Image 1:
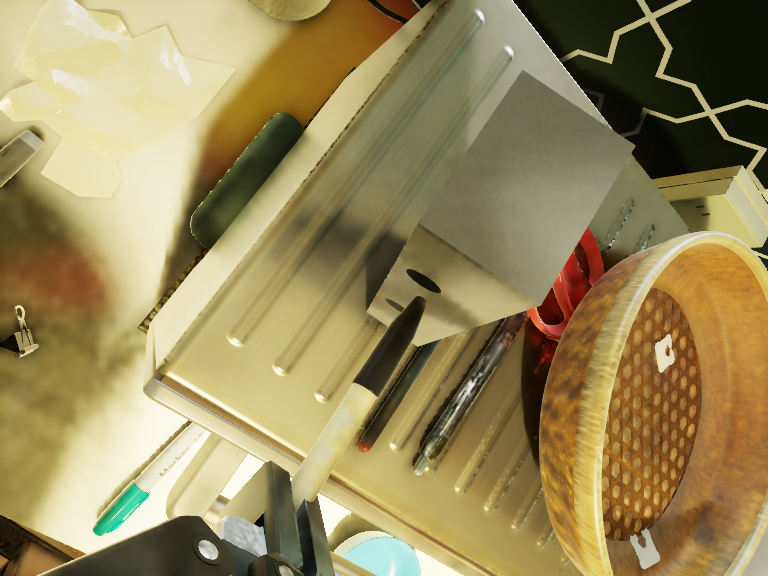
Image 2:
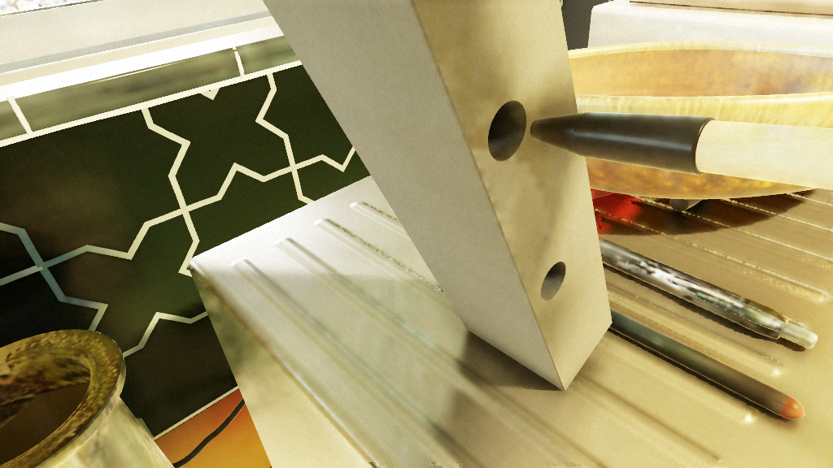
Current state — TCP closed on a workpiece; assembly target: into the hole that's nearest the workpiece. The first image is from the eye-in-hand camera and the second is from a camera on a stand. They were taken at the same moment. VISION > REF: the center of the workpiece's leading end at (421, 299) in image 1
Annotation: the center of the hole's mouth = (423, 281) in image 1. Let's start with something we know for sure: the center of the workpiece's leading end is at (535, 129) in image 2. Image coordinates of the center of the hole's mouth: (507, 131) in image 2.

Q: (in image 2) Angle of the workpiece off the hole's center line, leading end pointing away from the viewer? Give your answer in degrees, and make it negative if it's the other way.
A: 7

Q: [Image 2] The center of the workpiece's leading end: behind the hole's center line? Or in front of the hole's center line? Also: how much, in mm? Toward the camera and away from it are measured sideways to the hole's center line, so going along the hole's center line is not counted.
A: 2.0 mm behind

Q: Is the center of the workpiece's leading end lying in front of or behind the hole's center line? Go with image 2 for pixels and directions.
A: behind

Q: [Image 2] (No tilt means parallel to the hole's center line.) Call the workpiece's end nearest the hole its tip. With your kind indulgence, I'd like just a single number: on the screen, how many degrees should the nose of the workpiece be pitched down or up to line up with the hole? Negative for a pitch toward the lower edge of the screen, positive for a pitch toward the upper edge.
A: +7°

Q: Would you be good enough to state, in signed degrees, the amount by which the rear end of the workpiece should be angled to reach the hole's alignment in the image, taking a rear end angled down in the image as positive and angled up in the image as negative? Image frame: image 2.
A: +7°

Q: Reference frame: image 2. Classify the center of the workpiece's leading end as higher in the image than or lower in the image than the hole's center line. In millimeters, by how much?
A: 1.9 mm higher

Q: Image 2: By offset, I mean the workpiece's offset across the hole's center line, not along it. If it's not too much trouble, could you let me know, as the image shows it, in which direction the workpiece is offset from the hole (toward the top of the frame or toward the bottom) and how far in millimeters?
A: Toward the top of the frame, 1.9 mm
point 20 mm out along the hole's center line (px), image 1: (388, 333)
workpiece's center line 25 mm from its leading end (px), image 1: (380, 365)
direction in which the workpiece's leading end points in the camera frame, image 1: [0.52, -0.77, 0.37]
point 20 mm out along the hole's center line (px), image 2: (593, 154)
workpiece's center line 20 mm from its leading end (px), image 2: (624, 138)
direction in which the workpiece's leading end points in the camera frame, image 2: [-0.62, -0.24, 0.75]
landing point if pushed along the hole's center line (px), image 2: (515, 124)
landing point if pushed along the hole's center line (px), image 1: (430, 286)

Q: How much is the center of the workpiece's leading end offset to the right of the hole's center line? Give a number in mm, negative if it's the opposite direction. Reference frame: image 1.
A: 2.7
